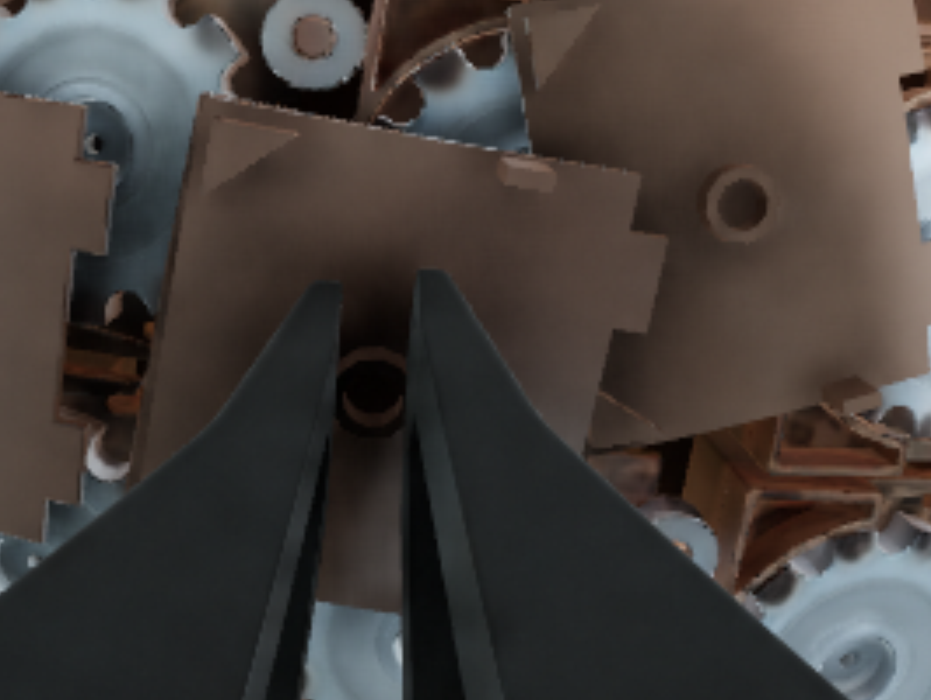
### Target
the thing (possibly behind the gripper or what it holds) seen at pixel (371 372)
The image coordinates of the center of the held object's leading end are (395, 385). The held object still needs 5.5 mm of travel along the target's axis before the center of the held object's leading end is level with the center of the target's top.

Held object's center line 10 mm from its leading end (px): (396, 416)
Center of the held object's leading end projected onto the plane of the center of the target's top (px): (396, 373)
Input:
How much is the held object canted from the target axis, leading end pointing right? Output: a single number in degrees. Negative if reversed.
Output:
-2
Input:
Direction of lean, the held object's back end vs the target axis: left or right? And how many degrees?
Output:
2° right
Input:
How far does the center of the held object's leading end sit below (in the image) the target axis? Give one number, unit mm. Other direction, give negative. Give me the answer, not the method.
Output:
0.1
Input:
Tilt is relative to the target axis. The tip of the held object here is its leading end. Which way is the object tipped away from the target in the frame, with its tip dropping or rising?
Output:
rising
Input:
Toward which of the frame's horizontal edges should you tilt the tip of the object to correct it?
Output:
Toward the bottom edge
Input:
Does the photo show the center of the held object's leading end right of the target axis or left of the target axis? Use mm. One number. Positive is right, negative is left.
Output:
2.9
